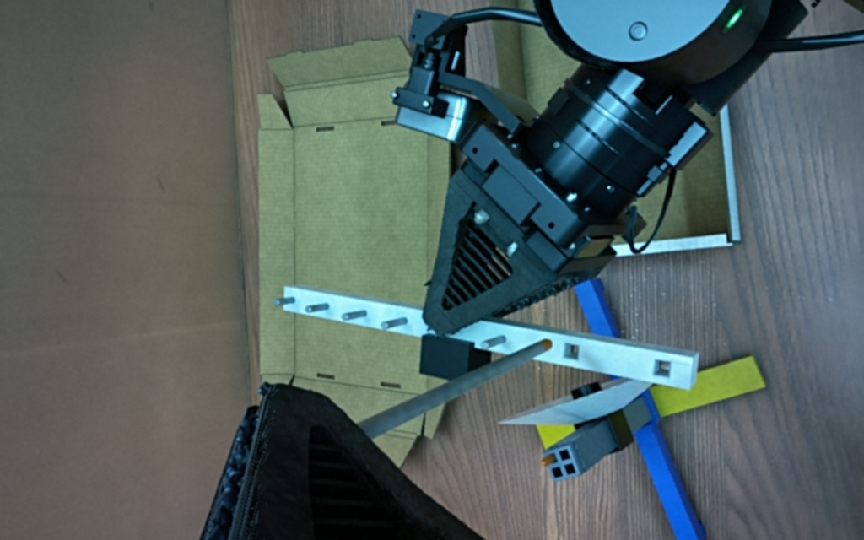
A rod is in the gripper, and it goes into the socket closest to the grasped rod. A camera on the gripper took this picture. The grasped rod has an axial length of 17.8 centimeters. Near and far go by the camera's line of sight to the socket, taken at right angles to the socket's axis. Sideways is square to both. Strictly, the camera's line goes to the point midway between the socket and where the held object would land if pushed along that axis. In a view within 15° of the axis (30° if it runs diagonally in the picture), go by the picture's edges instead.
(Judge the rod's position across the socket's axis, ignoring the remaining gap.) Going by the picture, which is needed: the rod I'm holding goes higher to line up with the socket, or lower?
lower
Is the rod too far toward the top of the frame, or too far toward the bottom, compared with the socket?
Too far toward the top
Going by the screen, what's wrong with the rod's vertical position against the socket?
It's high
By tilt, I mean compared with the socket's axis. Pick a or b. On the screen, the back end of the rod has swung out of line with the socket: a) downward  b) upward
a
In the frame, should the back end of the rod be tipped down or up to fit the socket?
up
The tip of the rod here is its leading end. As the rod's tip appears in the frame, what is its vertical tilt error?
Tip tilted up
